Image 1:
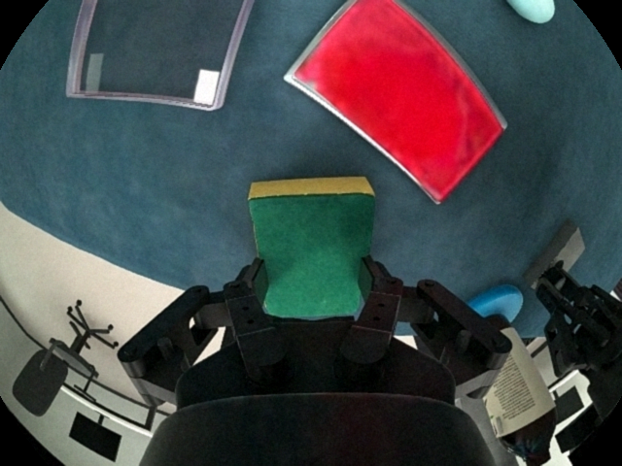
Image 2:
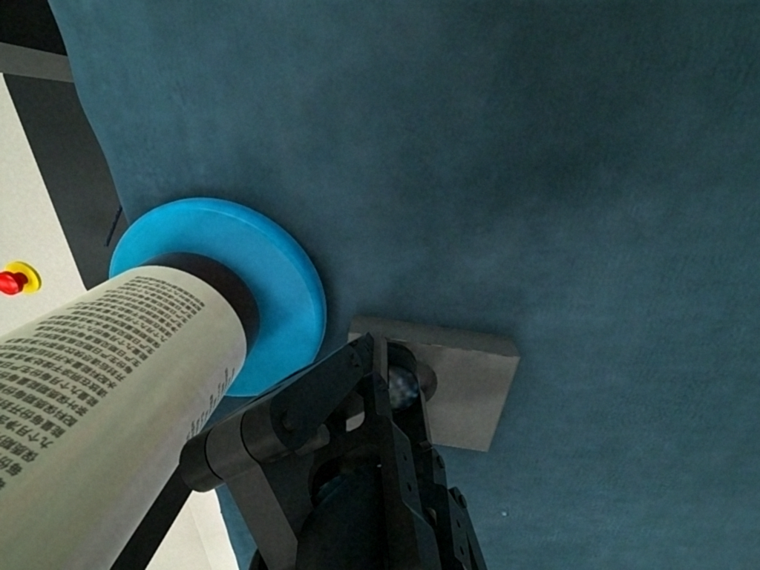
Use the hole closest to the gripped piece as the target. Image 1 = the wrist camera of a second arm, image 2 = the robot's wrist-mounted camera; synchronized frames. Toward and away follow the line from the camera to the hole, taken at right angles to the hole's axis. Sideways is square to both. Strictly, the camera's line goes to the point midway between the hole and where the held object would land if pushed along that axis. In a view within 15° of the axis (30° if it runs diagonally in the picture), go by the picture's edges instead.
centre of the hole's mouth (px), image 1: (555, 271)
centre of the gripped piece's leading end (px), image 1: (547, 276)
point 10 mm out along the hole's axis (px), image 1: (559, 276)
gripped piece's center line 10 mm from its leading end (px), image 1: (552, 282)
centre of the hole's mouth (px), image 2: (406, 383)
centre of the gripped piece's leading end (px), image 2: (387, 365)
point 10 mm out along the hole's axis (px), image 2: (406, 396)
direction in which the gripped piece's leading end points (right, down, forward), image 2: [0.04, -0.42, 0.91]
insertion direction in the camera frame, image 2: [0.08, -0.40, 0.91]
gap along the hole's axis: 1 mm
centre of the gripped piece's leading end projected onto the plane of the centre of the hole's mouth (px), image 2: (388, 364)
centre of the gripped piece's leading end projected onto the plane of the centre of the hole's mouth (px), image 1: (546, 275)
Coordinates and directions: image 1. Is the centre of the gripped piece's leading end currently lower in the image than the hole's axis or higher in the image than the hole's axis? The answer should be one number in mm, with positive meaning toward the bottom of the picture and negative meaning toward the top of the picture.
11
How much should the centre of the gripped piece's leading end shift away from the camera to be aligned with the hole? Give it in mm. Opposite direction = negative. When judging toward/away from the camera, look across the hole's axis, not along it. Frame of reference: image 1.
11
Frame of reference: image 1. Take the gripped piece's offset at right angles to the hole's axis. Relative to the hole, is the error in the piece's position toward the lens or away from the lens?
Toward the lens
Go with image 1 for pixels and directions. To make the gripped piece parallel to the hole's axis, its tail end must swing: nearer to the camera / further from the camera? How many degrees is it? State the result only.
nearer, 1°
